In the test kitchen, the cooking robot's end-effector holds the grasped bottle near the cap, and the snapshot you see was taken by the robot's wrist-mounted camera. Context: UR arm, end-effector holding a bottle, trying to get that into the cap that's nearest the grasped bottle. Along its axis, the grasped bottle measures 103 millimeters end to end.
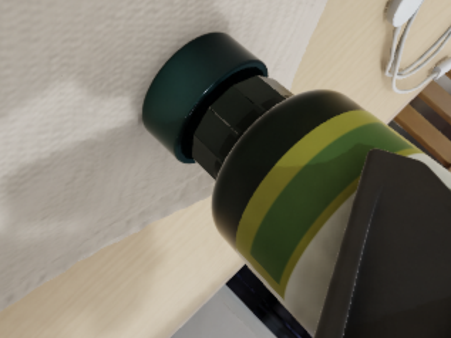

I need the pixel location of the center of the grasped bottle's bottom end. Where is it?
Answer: (238, 124)

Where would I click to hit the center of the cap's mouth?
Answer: (223, 114)

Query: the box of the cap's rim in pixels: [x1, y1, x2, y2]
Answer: [180, 67, 264, 159]

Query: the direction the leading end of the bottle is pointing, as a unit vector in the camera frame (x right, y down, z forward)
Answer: [-0.62, -0.57, 0.54]

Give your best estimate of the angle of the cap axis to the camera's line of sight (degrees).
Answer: 66.3 degrees

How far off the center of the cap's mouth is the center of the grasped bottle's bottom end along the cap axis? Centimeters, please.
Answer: 0.76 cm

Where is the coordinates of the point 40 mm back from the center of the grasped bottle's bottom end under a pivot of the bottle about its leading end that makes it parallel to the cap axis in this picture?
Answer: (344, 218)

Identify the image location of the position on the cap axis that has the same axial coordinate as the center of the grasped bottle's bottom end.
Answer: (241, 129)

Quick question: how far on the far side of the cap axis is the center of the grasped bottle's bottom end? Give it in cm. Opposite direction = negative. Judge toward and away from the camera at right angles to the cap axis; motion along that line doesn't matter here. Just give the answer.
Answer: -0.47

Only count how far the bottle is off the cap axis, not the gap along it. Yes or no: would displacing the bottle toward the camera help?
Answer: No

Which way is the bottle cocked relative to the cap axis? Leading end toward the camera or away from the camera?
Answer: Away

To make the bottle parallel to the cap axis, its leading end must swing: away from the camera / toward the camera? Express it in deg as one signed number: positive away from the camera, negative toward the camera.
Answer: -10.1
